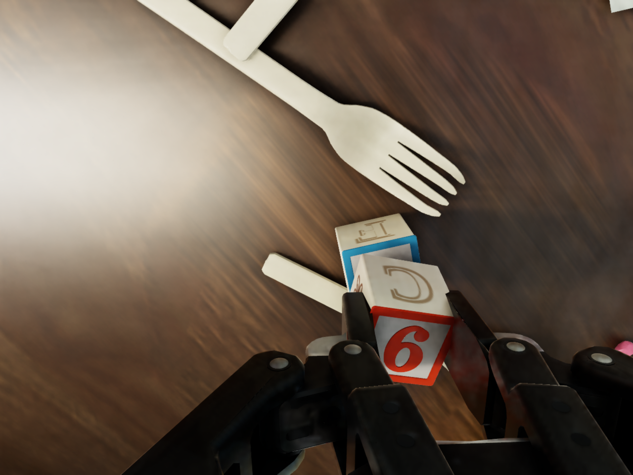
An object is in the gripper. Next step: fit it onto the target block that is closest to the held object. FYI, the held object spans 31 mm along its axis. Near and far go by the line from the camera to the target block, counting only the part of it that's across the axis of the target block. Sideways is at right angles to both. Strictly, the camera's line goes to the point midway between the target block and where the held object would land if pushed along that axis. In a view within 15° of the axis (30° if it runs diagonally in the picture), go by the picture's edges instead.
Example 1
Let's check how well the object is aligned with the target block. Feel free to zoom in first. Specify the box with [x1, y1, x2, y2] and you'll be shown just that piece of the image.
[270, 170, 470, 370]
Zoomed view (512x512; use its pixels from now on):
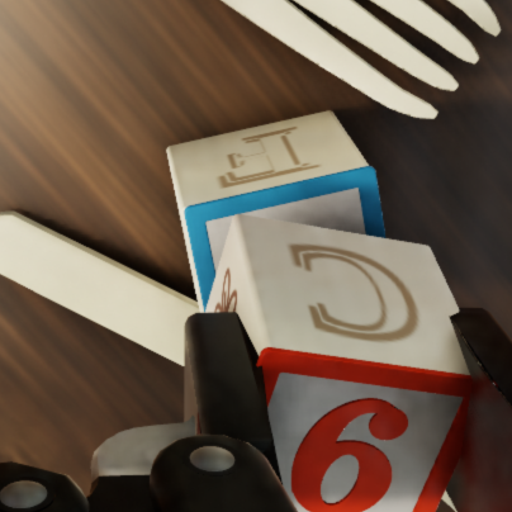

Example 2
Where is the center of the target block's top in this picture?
(293, 274)

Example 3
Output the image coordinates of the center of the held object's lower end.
(304, 311)

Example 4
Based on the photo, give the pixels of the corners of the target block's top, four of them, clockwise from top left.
(177, 209), (375, 165), (404, 338), (215, 378)

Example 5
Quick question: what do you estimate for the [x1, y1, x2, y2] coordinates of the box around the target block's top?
[177, 165, 404, 378]

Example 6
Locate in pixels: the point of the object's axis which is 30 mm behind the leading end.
(339, 456)

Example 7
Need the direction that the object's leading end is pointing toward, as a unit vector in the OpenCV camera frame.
[-0.02, -0.50, 0.87]

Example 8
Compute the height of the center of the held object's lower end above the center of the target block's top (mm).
7.6 mm

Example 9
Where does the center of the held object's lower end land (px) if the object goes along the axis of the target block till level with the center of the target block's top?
(296, 290)

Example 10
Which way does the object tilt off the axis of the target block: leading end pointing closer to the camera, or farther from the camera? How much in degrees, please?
Closer, 11 deg

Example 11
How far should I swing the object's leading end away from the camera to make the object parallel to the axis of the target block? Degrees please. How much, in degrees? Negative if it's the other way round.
11

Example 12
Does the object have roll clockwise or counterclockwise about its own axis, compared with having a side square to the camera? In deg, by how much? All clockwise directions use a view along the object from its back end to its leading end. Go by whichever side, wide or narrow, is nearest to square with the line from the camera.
Clockwise, 27 deg

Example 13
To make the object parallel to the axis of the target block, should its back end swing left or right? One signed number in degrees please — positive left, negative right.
-5

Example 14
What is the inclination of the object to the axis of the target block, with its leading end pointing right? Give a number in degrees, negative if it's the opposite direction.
5

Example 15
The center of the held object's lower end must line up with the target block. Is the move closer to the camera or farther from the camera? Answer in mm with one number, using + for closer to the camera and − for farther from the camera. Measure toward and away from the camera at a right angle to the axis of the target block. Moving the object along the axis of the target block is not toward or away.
2.6

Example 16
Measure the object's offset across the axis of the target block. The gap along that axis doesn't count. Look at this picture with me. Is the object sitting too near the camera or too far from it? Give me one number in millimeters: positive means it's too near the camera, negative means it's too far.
-2.6 mm

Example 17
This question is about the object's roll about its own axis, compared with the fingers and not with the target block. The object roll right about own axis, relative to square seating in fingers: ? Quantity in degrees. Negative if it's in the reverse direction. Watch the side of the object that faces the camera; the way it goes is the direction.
11

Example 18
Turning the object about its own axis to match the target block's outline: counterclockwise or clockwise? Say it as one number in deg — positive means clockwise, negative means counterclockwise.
-24

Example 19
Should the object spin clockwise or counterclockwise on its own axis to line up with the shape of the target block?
Counterclockwise
